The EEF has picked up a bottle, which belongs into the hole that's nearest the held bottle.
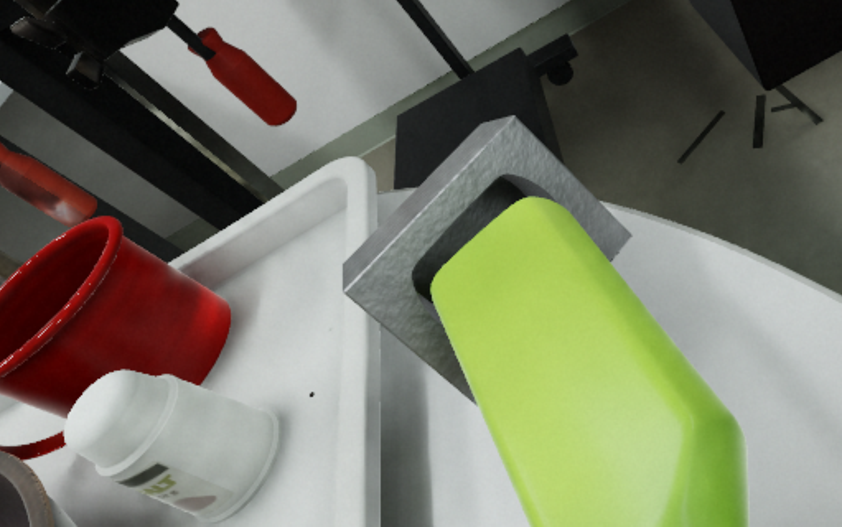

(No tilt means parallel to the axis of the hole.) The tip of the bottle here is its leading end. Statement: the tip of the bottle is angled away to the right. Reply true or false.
false

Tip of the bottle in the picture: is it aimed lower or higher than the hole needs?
higher

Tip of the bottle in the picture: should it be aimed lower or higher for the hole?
lower

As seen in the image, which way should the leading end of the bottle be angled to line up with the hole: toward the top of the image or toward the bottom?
bottom
